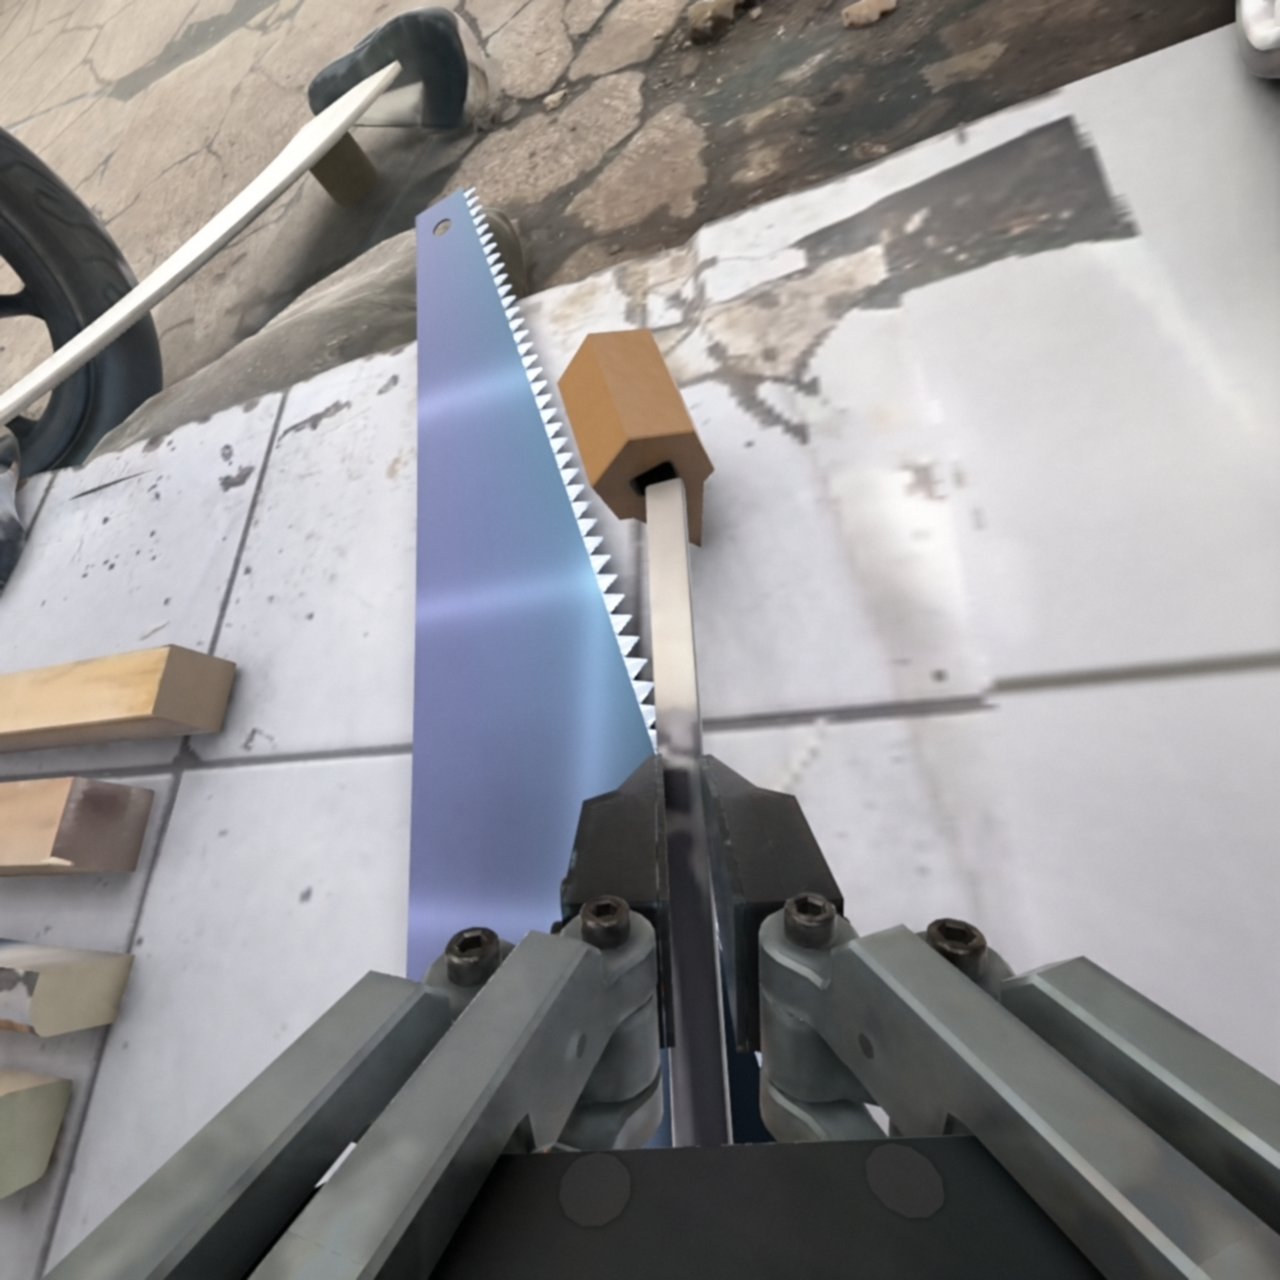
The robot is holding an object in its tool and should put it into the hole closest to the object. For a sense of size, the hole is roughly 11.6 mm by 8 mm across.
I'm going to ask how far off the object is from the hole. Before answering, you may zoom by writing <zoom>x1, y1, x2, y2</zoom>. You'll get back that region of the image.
<zoom>600, 450, 760, 610</zoom>
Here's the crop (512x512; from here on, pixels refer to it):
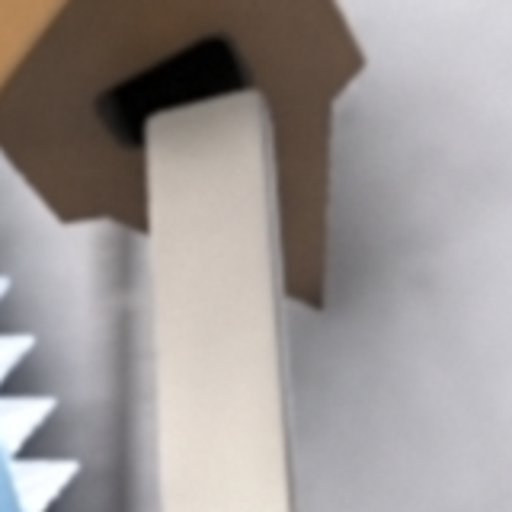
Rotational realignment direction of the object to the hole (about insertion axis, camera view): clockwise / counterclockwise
counterclockwise
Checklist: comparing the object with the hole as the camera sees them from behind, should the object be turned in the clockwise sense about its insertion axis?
No
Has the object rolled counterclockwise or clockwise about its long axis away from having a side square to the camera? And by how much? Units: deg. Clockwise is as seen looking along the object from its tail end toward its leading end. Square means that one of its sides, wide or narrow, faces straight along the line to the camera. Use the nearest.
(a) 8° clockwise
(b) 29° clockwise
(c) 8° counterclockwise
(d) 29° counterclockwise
c
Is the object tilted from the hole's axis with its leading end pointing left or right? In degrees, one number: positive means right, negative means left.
14
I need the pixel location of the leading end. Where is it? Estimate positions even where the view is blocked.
(209, 123)
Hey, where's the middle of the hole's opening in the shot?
(174, 92)
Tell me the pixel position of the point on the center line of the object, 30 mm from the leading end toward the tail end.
(228, 434)
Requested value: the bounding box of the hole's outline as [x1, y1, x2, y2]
[93, 30, 254, 151]
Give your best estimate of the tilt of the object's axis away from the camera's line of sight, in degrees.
49°
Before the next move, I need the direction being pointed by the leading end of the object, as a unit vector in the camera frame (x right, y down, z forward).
[-0.03, -0.88, 0.47]
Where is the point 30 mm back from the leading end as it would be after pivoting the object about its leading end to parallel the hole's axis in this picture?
(325, 419)
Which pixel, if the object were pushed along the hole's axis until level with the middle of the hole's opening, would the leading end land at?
(194, 87)
